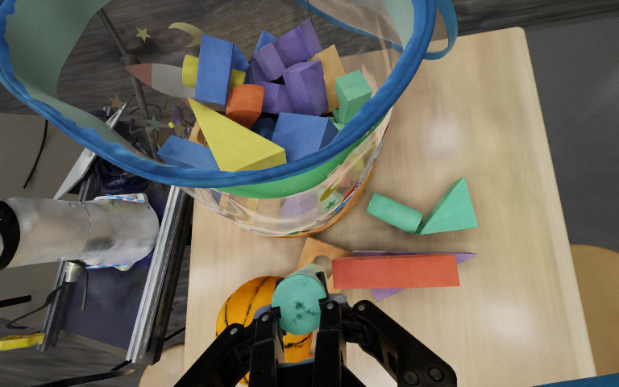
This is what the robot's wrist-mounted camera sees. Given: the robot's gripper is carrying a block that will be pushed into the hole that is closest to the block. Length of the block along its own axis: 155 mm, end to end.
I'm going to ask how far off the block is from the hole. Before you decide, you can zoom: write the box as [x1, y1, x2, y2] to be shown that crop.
[240, 240, 350, 350]
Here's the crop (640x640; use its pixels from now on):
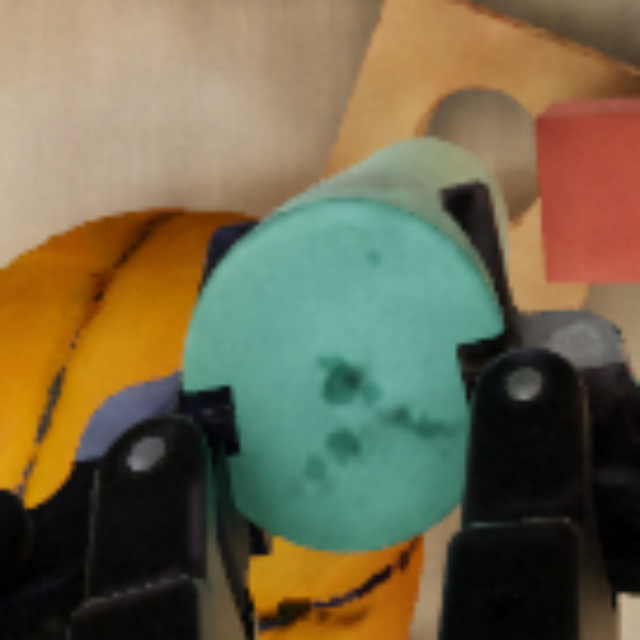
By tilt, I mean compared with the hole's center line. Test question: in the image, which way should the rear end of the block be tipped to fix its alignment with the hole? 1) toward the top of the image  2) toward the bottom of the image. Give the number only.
2
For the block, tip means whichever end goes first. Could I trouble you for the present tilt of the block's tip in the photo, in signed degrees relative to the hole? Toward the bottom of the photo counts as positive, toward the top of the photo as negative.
+5°
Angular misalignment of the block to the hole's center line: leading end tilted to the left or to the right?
Left
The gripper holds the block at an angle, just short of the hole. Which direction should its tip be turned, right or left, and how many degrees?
Right, 7 degrees
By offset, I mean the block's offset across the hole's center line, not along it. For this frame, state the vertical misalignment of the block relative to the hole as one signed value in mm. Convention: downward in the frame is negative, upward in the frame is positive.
-5.0 mm
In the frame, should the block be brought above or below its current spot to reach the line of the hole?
Above
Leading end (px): [424, 224]
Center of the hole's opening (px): [478, 162]
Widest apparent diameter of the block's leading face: 176 px
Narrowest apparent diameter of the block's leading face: 164 px
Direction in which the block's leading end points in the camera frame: [0.08, 0.25, 0.96]
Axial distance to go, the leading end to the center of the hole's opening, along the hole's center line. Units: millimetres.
Hard to tell when looking along the axis: about 55 to 95 mm. A side view would settle it.
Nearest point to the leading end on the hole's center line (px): [436, 201]
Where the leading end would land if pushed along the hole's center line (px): [468, 181]
